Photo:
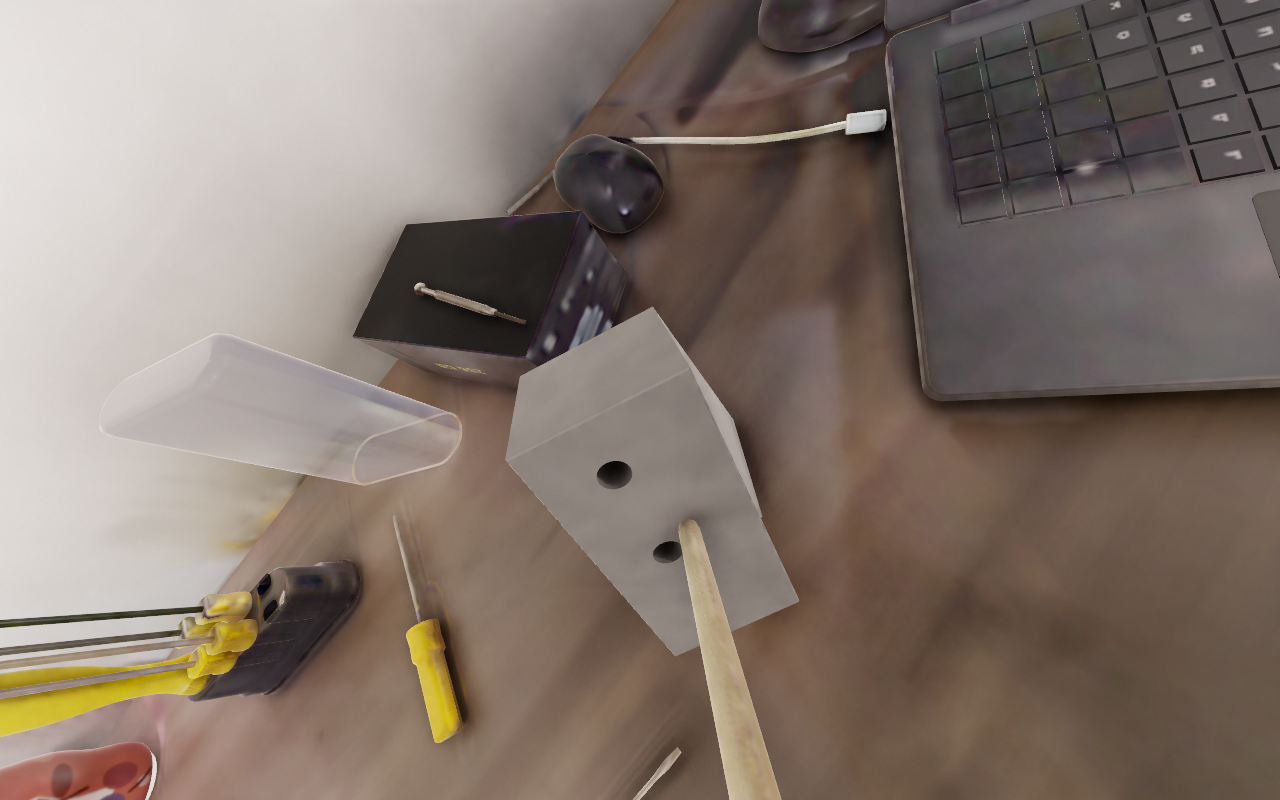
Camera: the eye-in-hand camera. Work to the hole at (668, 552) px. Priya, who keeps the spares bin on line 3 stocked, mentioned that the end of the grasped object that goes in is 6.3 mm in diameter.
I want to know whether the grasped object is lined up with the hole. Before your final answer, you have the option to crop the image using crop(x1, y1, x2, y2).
crop(560, 430, 770, 640)
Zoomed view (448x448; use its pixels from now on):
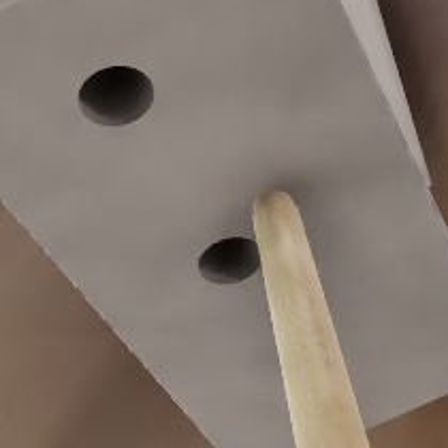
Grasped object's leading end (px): [271, 200]
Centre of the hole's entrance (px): [230, 261]
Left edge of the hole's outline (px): [198, 271]
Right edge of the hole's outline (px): [262, 251]
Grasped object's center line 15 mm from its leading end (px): [297, 304]
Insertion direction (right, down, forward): [-0.16, -0.49, 0.86]
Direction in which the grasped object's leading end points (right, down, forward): [-0.09, -0.50, 0.86]

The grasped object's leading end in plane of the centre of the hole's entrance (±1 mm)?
Yes
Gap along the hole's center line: 1 mm
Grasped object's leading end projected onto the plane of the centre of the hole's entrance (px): [270, 196]

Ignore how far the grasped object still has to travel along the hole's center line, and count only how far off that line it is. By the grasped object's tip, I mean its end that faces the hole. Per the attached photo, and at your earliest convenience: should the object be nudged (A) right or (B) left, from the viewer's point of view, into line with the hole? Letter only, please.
B

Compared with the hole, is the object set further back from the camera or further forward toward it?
Further forward

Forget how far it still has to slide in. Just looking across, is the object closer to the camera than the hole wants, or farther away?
closer

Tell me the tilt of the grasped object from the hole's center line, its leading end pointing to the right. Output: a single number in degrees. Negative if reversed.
4

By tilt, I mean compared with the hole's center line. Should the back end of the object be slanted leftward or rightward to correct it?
It should be slanted rightward.
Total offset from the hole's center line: 11 mm
